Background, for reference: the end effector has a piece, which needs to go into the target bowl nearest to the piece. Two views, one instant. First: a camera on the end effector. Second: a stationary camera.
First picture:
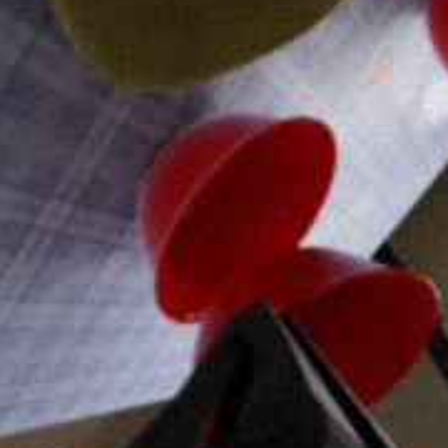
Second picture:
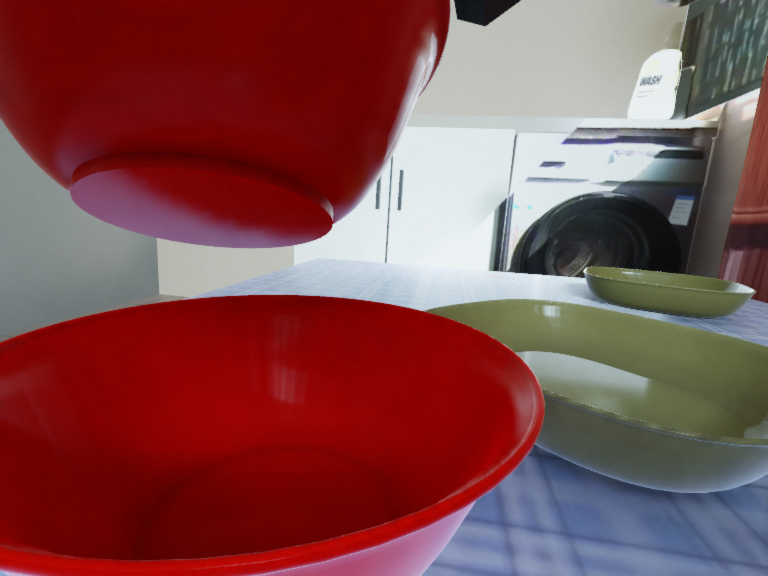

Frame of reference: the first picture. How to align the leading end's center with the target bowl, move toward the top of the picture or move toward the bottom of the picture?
up
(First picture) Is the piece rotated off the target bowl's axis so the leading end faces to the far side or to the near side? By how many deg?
far side, 17°
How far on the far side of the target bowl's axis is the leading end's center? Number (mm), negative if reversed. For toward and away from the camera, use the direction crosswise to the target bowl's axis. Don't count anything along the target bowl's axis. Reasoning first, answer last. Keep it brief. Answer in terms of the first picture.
The first picture: leading end at (265, 298), target bowl at (253, 231)
The second picture: leading end at (217, 219), target bowl at (277, 347)
Let g be the gap along the axis, d the offset away from the first picture's camera, and s the offset downward in the first picture
s ≈ 19.4 mm
In the first picture it looks 22.7 mm out along the axis: 0.9 g + 0.44 d - 0.02 s = 22.7
In the second picture it looks 30.2 mm out along the axis: 0.94 g - 0.27 d + 0.19 s = 30.2
Solving: g = 27.3 mm, d = -3.3 mm
So: -3.3
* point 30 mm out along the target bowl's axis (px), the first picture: (300, 271)
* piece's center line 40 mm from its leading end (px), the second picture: (225, 66)
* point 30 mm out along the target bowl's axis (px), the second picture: (278, 211)
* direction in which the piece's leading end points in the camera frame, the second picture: [0.01, 0.99, -0.15]
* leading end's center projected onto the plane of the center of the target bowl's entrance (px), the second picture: (219, 330)
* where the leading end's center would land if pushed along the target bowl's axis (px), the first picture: (223, 261)
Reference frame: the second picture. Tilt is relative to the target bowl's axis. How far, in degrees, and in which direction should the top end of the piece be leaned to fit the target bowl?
3° to the left
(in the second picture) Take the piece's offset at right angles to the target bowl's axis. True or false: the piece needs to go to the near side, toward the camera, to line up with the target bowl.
True
